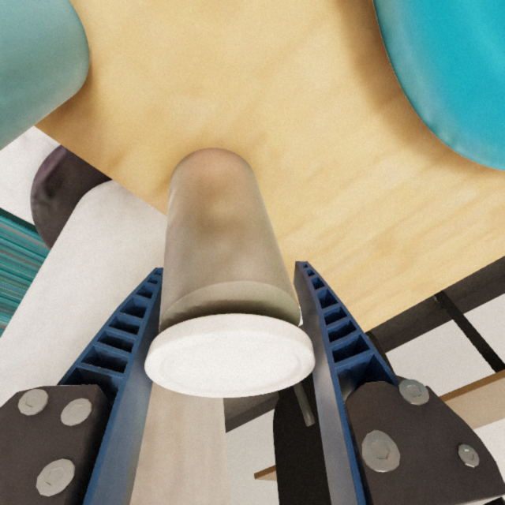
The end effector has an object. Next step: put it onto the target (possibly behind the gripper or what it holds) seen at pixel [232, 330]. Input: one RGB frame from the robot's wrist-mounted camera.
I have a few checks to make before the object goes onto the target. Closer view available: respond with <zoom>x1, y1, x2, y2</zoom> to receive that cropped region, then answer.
<zoom>120, 190, 420, 490</zoom>
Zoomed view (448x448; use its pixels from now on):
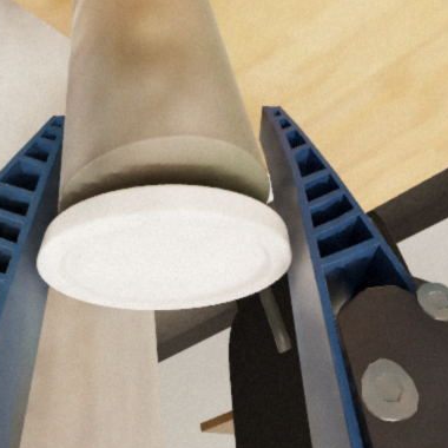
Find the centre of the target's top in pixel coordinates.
x=168, y=209
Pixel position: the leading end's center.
x=167, y=243
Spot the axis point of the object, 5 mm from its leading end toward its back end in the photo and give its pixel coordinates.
x=167, y=272
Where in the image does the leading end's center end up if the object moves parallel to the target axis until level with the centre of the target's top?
x=163, y=216
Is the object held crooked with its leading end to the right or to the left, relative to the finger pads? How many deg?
0.2° left
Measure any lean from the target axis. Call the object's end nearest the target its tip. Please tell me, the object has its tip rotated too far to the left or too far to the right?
Too far to the right.
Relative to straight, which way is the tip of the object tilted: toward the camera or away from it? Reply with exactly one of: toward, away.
toward
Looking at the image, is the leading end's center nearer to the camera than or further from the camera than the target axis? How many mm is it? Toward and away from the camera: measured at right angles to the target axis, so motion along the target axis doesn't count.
2.0 mm further
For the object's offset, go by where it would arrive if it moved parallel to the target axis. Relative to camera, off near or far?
Far
